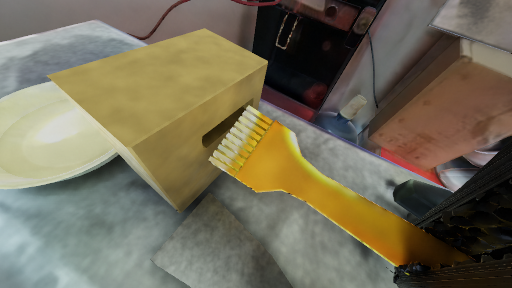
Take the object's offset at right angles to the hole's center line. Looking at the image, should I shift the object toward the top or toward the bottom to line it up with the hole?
Shift it toward the top of the image.

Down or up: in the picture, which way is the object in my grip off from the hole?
down

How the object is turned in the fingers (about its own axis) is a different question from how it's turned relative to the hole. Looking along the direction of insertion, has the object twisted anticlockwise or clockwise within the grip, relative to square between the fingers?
anticlockwise

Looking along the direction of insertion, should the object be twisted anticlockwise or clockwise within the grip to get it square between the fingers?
clockwise

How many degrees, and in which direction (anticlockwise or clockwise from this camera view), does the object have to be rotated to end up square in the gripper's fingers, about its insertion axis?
22°, clockwise

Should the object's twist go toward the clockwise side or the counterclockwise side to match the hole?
clockwise

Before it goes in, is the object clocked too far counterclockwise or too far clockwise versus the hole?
counterclockwise

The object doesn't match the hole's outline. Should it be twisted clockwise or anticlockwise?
clockwise

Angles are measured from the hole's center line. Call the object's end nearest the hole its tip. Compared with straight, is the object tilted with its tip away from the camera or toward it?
It's tilted with its tip away from the camera.

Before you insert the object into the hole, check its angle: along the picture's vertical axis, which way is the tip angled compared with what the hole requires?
Down

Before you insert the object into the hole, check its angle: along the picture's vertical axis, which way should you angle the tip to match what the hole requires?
Up

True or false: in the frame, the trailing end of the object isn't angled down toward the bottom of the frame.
True
